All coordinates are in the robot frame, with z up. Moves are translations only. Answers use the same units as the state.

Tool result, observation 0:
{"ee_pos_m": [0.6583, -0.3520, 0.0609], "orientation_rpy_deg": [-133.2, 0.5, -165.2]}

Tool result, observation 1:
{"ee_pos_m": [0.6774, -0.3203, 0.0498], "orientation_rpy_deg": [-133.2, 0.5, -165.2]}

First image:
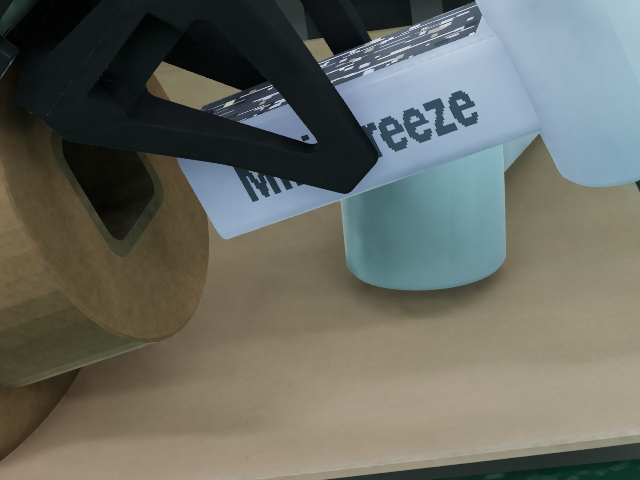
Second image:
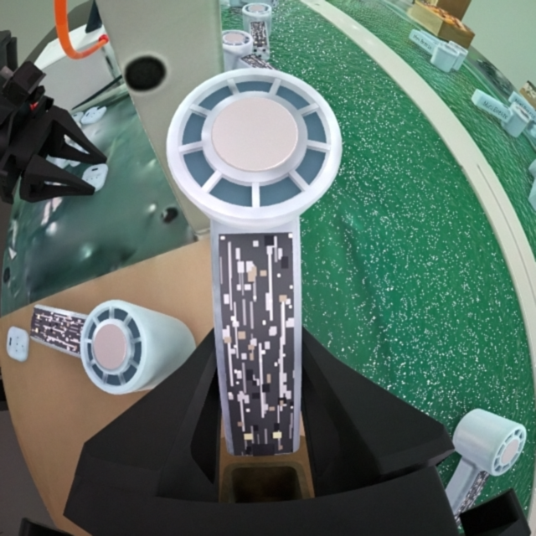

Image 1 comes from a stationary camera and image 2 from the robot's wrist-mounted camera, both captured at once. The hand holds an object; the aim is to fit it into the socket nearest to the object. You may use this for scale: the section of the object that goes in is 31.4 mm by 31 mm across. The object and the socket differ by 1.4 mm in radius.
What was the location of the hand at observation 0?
[0.6583, -0.3520, 0.0609]
